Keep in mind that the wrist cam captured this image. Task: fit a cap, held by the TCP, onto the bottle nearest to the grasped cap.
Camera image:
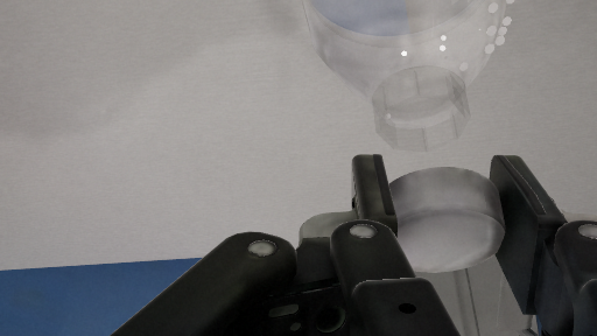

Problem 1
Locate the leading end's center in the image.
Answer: [436, 201]

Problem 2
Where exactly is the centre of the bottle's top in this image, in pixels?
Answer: [422, 124]

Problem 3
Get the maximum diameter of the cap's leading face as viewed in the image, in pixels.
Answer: 125 px

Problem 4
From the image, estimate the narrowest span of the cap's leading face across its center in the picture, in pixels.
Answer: 67 px

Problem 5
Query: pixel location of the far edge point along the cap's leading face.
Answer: [440, 232]

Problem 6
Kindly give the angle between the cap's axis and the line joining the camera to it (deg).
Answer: 56.8 degrees

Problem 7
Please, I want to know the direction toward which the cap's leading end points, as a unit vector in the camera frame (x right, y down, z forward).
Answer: [0.01, -0.80, 0.60]

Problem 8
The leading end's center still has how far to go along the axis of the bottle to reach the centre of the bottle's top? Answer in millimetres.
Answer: 22 mm

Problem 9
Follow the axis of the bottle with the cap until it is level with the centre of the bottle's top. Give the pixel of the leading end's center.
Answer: [424, 130]

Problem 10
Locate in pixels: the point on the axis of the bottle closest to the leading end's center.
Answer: [434, 195]

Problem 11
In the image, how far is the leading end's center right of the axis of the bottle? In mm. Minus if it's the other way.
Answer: 0

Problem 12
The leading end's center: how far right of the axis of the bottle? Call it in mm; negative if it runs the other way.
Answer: 0

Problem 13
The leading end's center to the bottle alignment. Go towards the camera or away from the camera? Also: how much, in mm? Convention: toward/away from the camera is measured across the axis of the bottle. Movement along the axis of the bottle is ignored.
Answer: towards, 3 mm
